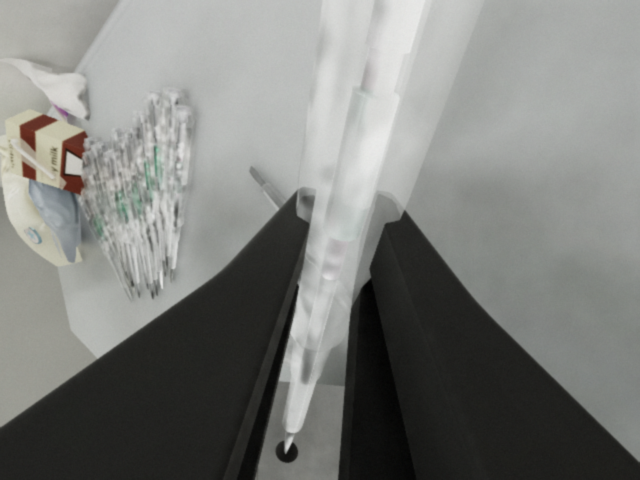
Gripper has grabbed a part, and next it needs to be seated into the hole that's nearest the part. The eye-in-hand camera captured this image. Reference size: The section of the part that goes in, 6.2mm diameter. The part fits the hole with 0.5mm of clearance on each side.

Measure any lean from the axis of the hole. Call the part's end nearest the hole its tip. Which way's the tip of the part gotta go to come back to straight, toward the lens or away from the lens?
Toward
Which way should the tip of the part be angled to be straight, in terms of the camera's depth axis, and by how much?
Toward the camera, 11.4°
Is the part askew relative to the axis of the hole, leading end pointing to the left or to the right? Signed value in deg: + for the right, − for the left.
0.9
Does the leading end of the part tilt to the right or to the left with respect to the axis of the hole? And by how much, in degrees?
Right, 0.9 degrees
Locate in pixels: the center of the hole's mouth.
(286, 451)
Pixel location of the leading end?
(286, 446)
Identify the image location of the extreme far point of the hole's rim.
(289, 441)
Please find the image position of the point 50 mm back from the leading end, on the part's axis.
(309, 356)
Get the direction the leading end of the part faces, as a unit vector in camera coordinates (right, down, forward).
[-0.16, 0.76, 0.62]
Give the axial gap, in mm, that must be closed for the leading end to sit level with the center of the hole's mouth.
2 mm
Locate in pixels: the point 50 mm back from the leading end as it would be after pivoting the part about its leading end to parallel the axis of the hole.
(321, 326)
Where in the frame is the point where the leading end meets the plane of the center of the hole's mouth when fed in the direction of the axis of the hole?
(285, 451)
